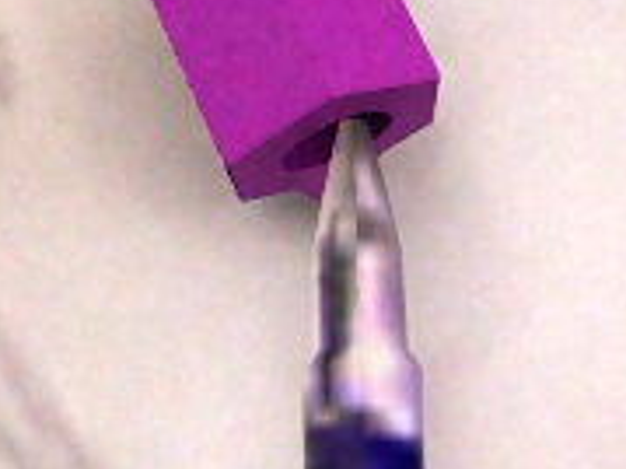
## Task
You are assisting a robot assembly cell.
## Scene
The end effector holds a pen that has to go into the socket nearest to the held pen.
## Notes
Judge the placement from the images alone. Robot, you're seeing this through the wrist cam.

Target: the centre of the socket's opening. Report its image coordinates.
(336, 142)
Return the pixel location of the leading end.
(353, 123)
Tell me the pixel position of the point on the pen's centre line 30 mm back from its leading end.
(364, 408)
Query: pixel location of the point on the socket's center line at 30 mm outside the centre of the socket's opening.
(450, 389)
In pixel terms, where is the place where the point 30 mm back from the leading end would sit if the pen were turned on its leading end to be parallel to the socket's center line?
(473, 383)
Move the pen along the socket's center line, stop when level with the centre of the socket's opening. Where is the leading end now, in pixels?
(350, 116)
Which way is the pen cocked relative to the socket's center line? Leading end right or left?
right
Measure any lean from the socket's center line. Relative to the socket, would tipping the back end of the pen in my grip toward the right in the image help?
Yes
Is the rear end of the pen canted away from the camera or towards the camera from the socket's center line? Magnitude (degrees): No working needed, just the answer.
towards, 3°
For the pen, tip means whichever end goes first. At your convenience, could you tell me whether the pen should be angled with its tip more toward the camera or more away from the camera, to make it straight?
Toward
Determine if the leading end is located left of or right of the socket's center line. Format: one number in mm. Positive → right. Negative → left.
2
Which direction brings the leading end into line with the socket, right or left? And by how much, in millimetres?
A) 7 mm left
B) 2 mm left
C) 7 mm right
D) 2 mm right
B
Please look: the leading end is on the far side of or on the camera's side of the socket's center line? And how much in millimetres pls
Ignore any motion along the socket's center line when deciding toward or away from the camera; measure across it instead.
camera's side, 6 mm
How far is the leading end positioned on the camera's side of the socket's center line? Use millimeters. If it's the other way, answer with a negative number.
6
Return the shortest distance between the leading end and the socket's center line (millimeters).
7 mm
